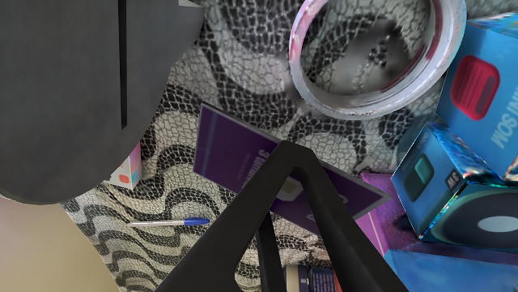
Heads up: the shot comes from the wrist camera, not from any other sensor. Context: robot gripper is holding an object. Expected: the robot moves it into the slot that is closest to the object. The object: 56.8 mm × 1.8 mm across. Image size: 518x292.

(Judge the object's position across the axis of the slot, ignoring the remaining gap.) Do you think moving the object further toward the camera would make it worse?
No

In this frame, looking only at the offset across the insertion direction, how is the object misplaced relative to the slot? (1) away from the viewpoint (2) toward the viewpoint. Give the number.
1

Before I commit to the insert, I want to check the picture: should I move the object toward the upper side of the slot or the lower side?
Move it toward the upper side in the picture.

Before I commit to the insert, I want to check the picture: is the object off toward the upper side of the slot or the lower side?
It's off toward the lower side in the picture.

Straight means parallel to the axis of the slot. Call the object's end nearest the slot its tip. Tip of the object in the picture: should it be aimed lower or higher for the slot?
lower

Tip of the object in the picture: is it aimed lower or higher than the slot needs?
higher

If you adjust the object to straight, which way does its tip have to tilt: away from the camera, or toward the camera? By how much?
Toward the camera, 10 degrees

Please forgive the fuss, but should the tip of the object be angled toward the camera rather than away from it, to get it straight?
Yes
